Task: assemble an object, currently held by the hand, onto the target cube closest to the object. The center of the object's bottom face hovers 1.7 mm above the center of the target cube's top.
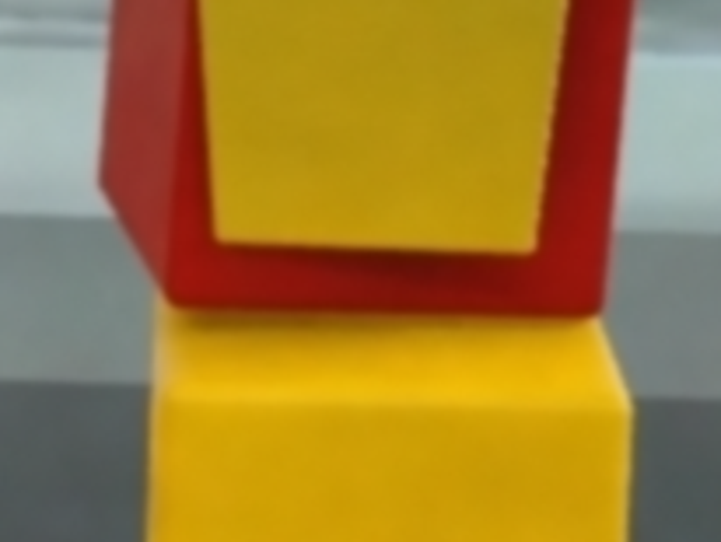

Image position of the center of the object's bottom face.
(342, 256)

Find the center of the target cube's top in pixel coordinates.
(385, 334)

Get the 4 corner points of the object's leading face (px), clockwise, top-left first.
(93, 191), (504, 203), (607, 324), (165, 313)

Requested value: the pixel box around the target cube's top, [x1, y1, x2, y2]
[154, 276, 636, 397]

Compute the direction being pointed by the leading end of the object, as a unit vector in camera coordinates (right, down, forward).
[-0.09, 0.98, 0.20]

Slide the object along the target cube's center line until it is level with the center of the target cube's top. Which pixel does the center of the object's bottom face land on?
(342, 279)

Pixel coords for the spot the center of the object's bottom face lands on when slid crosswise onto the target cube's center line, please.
(386, 310)

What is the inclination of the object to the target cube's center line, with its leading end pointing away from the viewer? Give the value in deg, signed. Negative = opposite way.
2.5

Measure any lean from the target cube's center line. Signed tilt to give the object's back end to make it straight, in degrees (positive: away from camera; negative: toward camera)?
+2.5°

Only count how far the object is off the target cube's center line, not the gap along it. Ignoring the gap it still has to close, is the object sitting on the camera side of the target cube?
No

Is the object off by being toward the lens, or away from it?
Away from the lens, 16 mm.

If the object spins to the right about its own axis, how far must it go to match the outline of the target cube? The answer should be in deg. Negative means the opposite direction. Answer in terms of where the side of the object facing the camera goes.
-9.3

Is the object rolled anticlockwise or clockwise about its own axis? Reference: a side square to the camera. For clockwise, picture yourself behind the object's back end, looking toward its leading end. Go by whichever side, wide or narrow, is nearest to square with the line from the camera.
anticlockwise

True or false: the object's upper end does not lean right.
false
